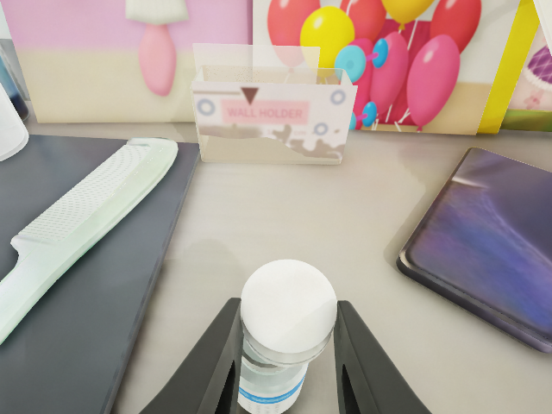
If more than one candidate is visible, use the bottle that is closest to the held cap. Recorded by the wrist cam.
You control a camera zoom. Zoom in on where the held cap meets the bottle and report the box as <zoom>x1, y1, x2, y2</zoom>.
<zoom>180, 214, 380, 414</zoom>
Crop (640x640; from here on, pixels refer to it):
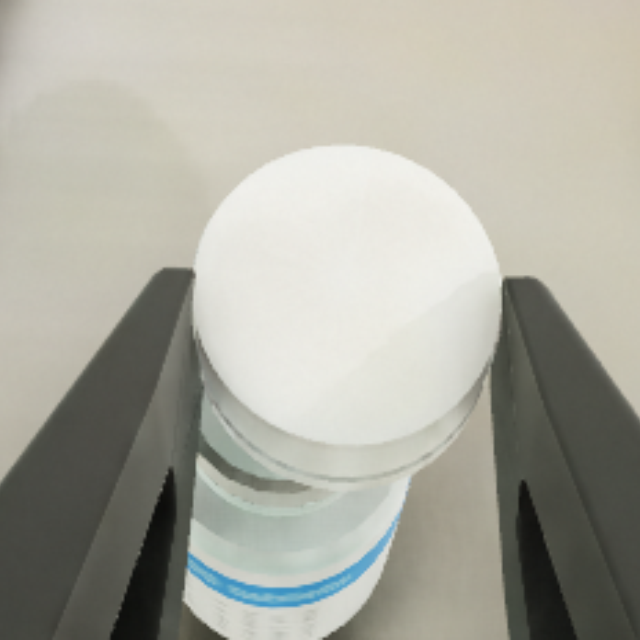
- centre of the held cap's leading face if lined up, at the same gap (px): [284, 342]

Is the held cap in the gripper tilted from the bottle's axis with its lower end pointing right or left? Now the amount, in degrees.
0.8° right
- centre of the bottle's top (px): [283, 380]
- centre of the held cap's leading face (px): [341, 330]
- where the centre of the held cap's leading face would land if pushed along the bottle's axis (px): [336, 368]

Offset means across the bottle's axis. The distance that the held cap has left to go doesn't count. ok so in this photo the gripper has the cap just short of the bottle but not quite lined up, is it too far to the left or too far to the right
too far to the right

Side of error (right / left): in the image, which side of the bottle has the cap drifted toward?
Right

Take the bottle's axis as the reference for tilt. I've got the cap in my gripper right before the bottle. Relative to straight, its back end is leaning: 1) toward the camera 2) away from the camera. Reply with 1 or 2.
1

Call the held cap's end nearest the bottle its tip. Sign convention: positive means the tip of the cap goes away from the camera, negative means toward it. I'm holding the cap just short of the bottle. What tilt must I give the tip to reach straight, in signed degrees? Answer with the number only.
-7.0

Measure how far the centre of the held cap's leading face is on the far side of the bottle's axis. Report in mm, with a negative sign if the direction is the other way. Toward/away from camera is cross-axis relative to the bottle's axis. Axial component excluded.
1.7

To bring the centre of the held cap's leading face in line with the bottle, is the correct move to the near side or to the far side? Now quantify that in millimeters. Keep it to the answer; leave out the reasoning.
1.7 mm to the near side
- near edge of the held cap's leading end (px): [331, 490]
